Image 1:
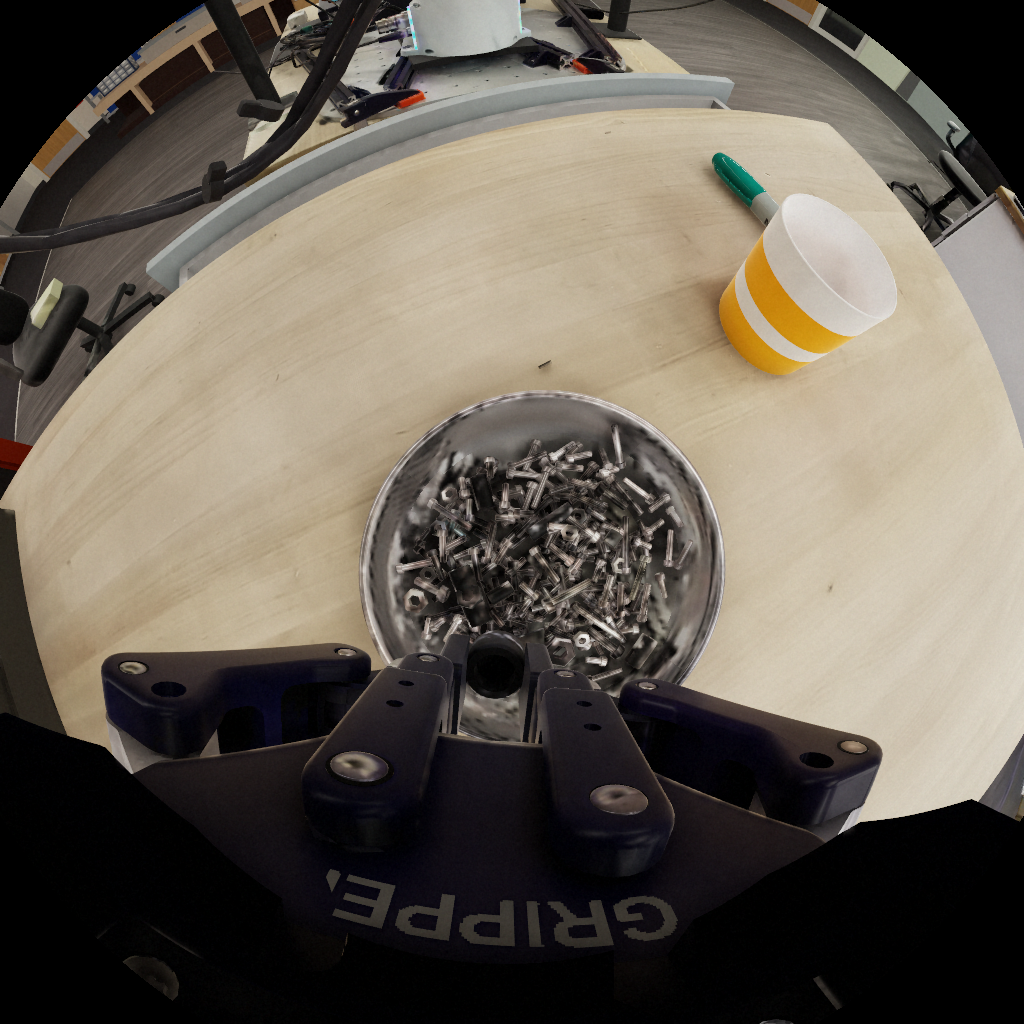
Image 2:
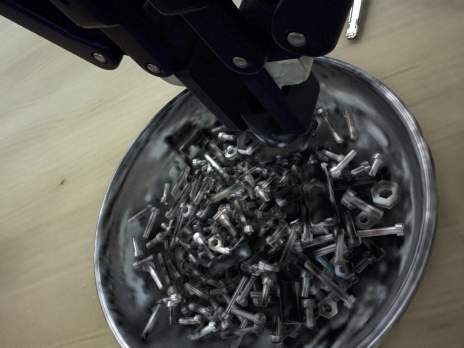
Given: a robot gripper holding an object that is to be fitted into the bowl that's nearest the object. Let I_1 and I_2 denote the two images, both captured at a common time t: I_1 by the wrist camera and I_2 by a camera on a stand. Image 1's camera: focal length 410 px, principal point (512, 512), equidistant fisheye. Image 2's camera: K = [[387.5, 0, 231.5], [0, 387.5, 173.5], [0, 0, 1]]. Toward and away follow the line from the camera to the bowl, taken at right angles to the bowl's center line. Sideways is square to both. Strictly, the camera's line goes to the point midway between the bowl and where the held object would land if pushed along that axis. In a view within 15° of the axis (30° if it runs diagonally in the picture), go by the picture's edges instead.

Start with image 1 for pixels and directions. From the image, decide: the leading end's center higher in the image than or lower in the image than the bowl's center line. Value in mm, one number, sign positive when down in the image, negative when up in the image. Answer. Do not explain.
29.1
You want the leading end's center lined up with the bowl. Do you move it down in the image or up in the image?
up
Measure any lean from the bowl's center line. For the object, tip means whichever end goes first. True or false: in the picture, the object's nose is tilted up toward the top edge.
True
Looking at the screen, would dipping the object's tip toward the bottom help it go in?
Yes
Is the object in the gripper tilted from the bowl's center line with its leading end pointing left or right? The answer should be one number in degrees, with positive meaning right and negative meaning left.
0
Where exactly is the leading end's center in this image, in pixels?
(497, 656)
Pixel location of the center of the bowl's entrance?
(547, 575)
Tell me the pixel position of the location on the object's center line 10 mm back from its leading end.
(495, 666)
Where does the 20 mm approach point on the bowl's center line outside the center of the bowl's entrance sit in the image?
(551, 580)
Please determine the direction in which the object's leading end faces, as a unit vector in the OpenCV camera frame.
[0.02, 0.02, 1.00]
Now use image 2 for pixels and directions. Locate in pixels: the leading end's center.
(280, 125)
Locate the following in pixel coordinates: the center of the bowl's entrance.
(230, 198)
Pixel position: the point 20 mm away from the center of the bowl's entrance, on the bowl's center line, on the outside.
(204, 177)
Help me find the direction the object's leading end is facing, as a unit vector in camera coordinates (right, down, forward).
[0.44, 0.47, 0.76]
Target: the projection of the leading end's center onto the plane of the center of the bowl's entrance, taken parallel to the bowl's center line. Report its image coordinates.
(286, 133)
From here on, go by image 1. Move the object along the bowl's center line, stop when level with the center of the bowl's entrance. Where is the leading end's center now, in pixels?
(498, 652)
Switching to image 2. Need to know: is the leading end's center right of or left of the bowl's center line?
right
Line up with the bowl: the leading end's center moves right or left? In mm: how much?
left, 34.0 mm
